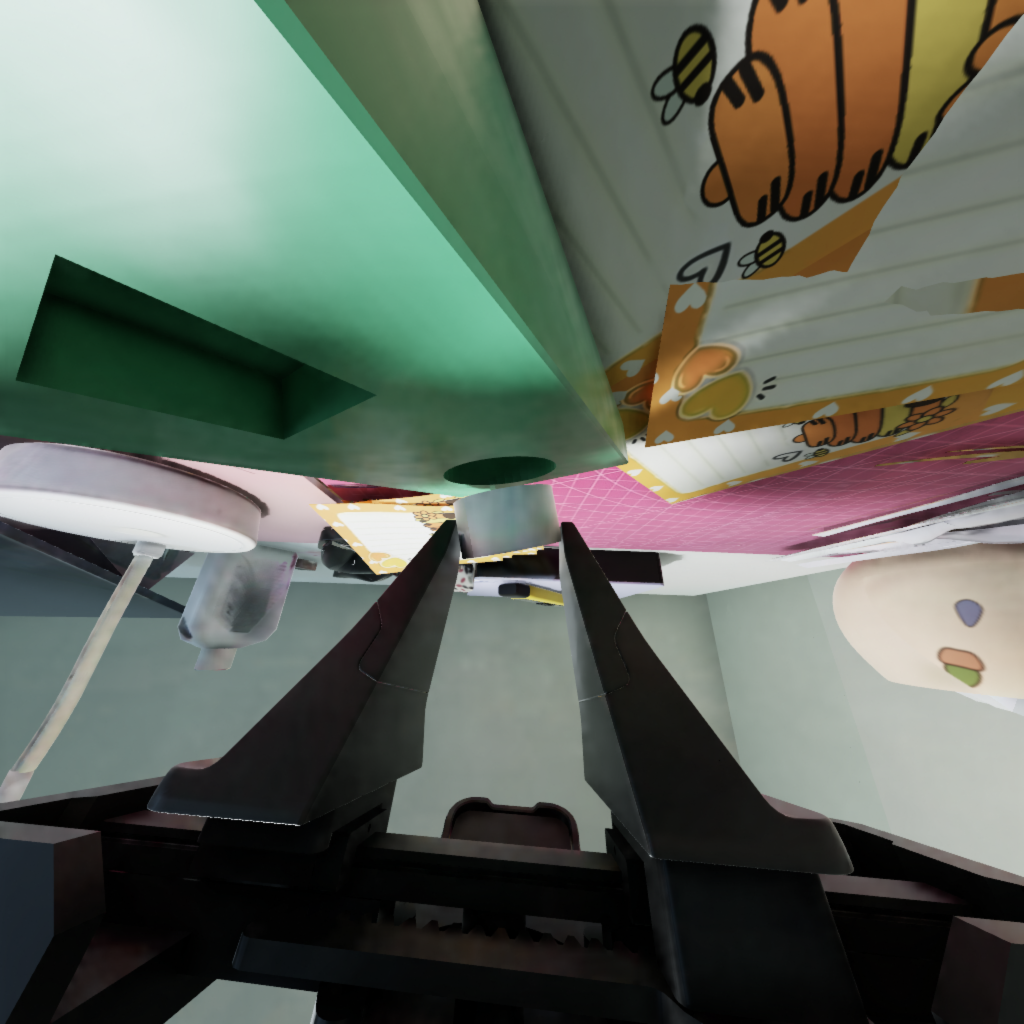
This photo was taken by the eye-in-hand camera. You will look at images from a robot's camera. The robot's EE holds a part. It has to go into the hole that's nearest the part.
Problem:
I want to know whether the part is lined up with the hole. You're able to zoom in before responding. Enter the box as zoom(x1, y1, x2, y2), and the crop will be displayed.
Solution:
zoom(410, 400, 610, 600)
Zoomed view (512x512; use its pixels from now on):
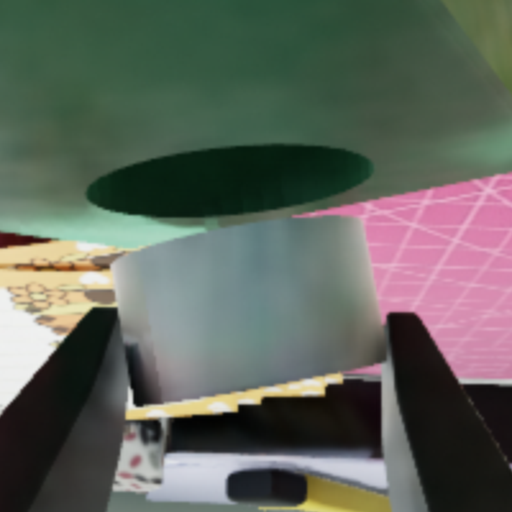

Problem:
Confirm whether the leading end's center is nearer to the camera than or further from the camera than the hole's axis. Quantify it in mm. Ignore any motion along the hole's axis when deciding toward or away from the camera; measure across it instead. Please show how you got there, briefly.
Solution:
Leading end at [238, 246], hole at [231, 187]
Gap along the axis ≈ 5.7 mm
Pushed straight in, it lands at [233, 205]
Its miss has a component of 18.4 px further from the camera
Scale that way ≈ 1.69 px/mm
Offset = 18.4 / 1.69 = 10.9 mm
Answer: 10.9 mm further

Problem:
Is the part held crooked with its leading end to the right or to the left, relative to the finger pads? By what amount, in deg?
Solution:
11° left

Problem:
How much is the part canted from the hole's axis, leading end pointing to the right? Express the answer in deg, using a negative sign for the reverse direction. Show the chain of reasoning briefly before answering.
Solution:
Leading end at [238, 246]
10 mm back along its center line: [250, 318]
If it were straight, that would be at [245, 319]
The difference has a component of 5.7 px to the right
At about 7.39 px/mm, that's 5.7 / 7.39 = 0.8 mm
Its tail end leans asin(0.8 / 10) = 5° that way, so its leading end points to the left
Answer: -5
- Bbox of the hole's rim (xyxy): [85, 144, 374, 217]
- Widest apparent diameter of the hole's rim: 289 px
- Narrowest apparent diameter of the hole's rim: 68 px
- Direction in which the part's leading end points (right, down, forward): [-0.18, -0.98, 0.08]
